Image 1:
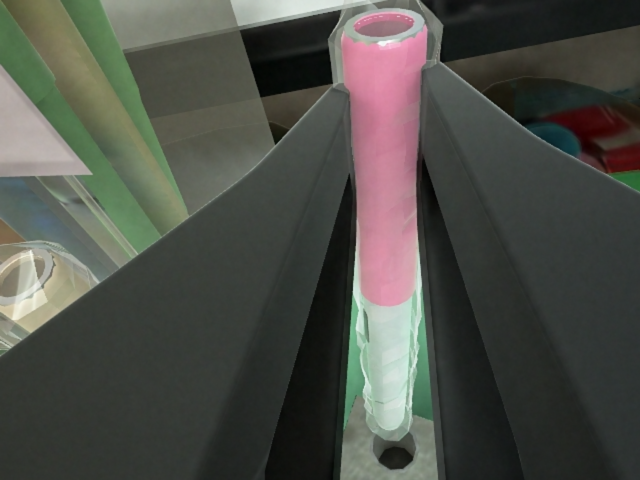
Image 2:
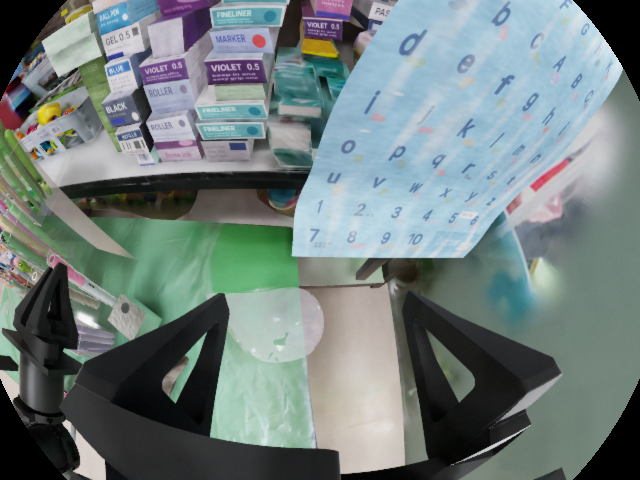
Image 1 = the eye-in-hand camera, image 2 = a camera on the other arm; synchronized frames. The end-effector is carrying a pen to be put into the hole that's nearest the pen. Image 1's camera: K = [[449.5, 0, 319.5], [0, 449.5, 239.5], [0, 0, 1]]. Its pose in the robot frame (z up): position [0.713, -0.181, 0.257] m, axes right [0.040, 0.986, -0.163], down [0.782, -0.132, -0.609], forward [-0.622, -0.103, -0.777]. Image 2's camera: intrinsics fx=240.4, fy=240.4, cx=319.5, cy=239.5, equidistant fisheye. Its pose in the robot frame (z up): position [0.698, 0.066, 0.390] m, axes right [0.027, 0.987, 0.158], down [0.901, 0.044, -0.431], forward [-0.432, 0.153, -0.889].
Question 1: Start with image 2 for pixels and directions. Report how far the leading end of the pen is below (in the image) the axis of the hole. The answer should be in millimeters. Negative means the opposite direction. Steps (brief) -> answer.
Leading end at (113, 302), hole at (125, 307)
Gap along the axis ≈ 31.9 mm
Pushed straight in, it lands at (125, 306)
Its miss has a component of 1.1 px toward the top of the picture
Scale that way ≈ 0.63 px/mm
Offset = 1.1 / 0.63 = 1.7 mm
Final answer: -1.7
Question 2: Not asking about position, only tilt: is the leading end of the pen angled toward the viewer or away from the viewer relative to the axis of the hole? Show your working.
Leading end at (113, 302)
50 mm back along its center line: (94, 290)
If it were straight, that would be at (92, 293)
The difference has a component of 1.0 px toward the viewer
At about 0.51 px/mm, that's 1.0 / 0.51 = 2.0 mm
Its tail end leans asin(2.0 / 50) = 2° that way, so its leading end points away from the viewer
Final answer: Away
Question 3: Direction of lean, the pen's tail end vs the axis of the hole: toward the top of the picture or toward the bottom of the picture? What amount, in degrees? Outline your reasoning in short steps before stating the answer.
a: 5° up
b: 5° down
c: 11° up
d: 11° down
Leading end at (113, 302)
50 mm back along its center line: (94, 290)
If it were straight, that would be at (92, 293)
The difference has a component of 3.5 px toward the top of the picture
At about 0.76 px/mm, that's 3.5 / 0.76 = 4.6 mm
Its tail end leans asin(4.6 / 50) = 5° that way, so its leading end points toward the bottom of the picture
Final answer: a
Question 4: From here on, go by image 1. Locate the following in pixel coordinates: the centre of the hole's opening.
(393, 446)
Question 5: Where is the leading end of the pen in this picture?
(389, 418)
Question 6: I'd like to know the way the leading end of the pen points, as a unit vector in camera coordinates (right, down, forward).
[0.12, 0.68, 0.72]
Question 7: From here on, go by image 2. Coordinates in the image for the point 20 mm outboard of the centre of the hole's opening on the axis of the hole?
(118, 305)
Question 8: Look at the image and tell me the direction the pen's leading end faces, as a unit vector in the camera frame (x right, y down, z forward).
[-0.20, 0.50, 0.84]
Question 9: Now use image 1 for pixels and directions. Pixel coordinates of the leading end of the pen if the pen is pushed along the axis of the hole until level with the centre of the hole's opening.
(392, 441)
